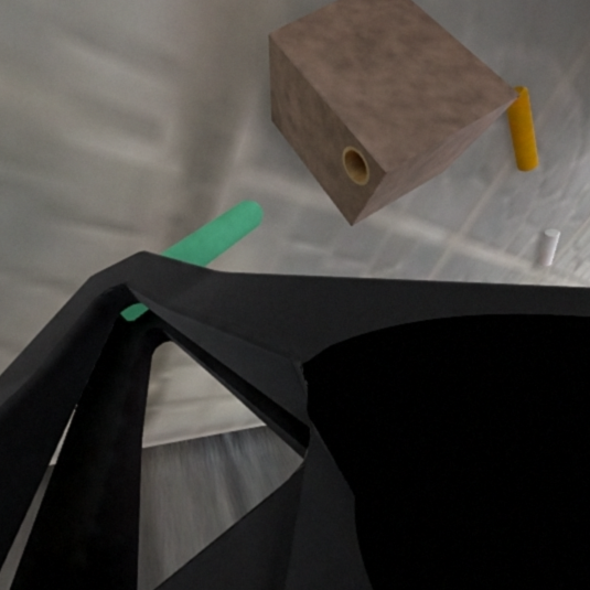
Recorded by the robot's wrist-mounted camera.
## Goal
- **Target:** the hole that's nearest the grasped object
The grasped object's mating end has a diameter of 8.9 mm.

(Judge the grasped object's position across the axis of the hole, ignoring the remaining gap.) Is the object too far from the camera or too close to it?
Too far from the camera, by 5 mm.

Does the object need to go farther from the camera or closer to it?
Closer to the camera, by 5 mm.

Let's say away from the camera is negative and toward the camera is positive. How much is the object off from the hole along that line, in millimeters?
-5 mm

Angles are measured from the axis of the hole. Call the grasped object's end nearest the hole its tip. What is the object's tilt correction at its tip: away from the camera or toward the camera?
The tip needs 18.8° toward the camera.

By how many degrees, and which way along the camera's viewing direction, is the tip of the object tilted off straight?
18.8° away from the camera

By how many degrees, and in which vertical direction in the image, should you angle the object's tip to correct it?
5.4° down

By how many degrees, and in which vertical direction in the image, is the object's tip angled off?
5.4° up

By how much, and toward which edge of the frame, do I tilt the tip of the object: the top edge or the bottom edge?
5.4° toward the bottom edge

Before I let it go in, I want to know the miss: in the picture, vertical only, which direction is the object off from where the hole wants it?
Up

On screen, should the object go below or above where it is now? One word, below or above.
below
